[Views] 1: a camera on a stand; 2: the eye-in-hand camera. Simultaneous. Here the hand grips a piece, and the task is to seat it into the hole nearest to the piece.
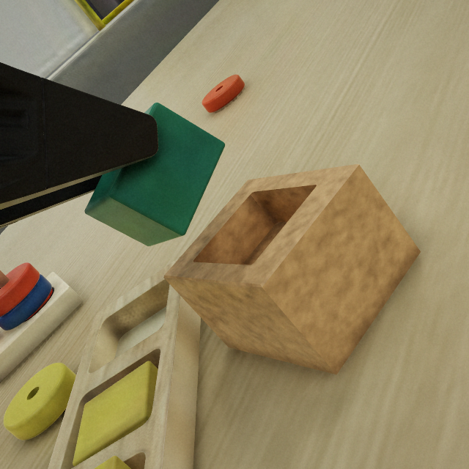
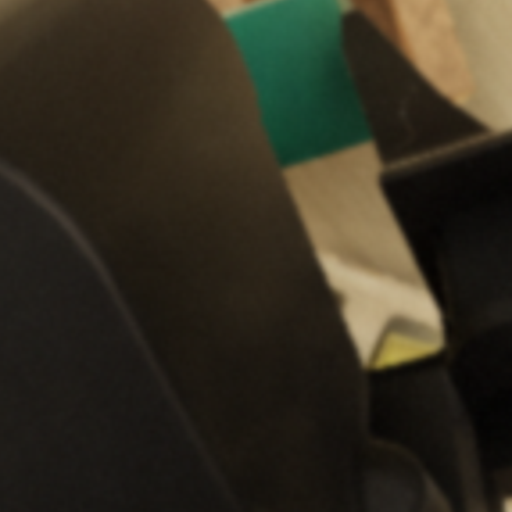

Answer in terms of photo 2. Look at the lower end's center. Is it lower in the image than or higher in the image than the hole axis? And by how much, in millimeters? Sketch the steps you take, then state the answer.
Lower end at [292, 64], hole at [329, 35]
Gap along the axis ≈ 18.8 mm
Pushed straight in, it lands at [298, 75]
Its miss has a component of 39.2 px down in the image
Scale that way ≈ 4.09 px/mm
Offset = 39.2 / 4.09 = 9.6 mm
Answer: Lower, 9.6 mm
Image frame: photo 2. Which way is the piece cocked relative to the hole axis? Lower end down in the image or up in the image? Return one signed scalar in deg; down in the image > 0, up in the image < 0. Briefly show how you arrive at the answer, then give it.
Lower end at [292, 64]
20 mm back along its center line: [279, 83]
If it were straight, that would be at [285, 49]
The difference has a component of 33.1 px down in the image
At about 5.0 px/mm, that's 33.1 / 5.0 = 6.6 mm
Its top leans asin(6.6 / 20) = 19° that way, so its lower end points up in the image
Answer: -19
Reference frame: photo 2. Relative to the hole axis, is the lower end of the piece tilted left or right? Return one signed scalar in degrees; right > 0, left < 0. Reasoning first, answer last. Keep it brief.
Lower end at [292, 64]
20 mm back along its center line: [279, 83]
If it were straight, that would be at [285, 49]
The difference has a component of 6.8 px left
At about 5.05 px/mm, that's 6.8 / 5.05 = 1.3 mm
Its top leans asin(1.3 / 20) = 4° that way, so its lower end points right
Answer: +4
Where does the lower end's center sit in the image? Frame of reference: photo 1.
[186, 198]
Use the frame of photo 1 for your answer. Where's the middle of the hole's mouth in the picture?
[252, 224]
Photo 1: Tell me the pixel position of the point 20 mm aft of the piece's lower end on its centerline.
[131, 167]
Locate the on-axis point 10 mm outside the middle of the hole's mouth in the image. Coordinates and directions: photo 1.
[233, 201]
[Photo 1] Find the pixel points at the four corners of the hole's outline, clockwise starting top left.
[252, 191], [317, 184], [252, 265], [191, 261]
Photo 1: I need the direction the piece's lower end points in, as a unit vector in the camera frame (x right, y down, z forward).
[0.83, 0.46, 0.33]
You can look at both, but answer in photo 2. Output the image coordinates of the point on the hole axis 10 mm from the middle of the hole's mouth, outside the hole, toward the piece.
[327, 27]
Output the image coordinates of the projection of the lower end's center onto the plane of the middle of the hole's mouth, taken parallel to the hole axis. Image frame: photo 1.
[222, 240]
